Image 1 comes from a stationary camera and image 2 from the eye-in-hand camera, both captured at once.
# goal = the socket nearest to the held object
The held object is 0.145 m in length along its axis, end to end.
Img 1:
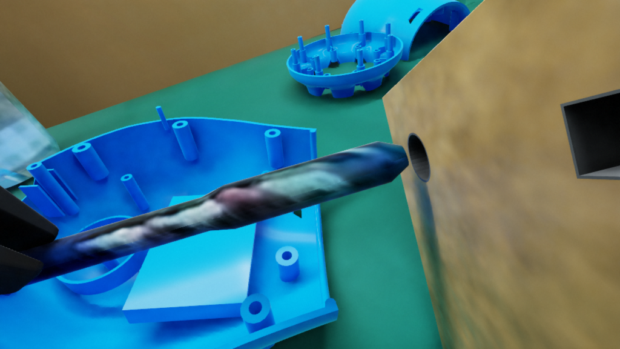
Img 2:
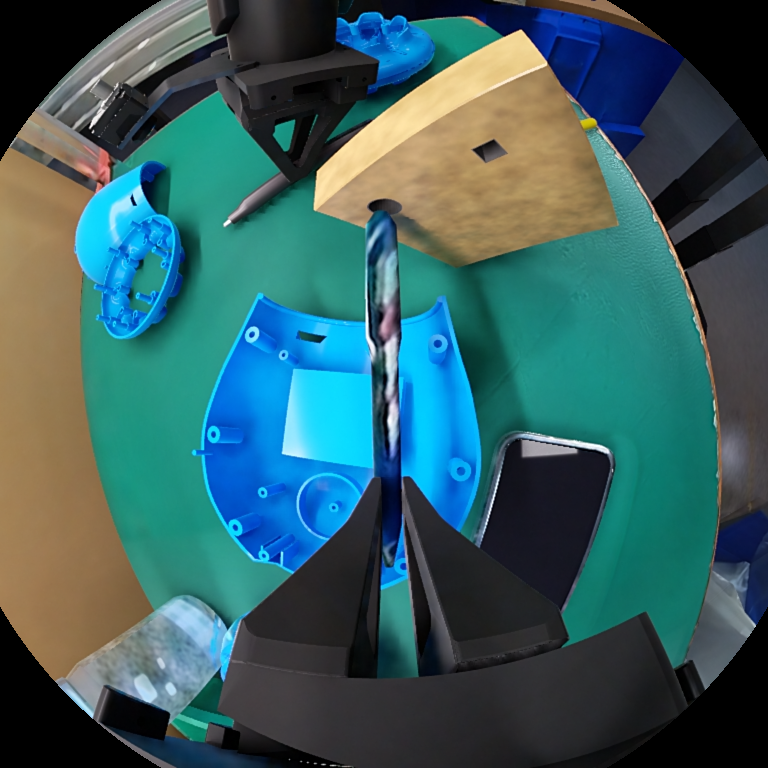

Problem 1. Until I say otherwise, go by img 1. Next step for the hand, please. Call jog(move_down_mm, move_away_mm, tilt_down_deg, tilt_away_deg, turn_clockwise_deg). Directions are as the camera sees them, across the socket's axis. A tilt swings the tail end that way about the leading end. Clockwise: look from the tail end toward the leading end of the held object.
jog(1.4, -0.7, -2, -3, 0)
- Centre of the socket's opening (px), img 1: (418, 157)
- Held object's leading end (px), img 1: (404, 155)
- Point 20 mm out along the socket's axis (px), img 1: (346, 175)
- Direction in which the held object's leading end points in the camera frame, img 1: [0.96, -0.28, -0.05]
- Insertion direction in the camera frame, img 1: [0.97, -0.24, 0.00]
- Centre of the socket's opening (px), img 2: (384, 207)
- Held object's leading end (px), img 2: (381, 213)
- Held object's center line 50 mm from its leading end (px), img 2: (384, 335)
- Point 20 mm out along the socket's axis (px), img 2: (386, 249)
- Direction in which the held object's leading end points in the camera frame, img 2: [-0.02, -1.00, -0.04]
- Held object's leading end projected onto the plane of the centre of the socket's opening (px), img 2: (380, 206)
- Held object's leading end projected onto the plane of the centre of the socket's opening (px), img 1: (416, 152)
